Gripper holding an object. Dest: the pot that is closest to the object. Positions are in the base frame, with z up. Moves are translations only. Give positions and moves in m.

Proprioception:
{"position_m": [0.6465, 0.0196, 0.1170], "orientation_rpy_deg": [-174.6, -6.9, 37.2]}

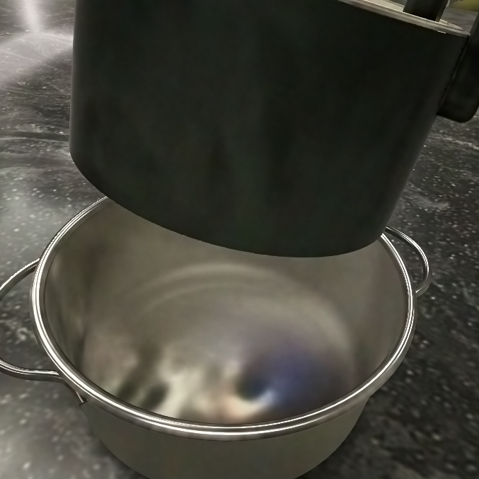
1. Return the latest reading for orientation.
[-174.6, -6.9, 37.2]
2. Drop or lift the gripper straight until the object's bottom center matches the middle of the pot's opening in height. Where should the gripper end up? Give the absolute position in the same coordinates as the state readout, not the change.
[0.6465, 0.0196, 0.0806]
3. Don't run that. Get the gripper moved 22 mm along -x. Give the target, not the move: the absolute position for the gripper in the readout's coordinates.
[0.6245, 0.0196, 0.1170]
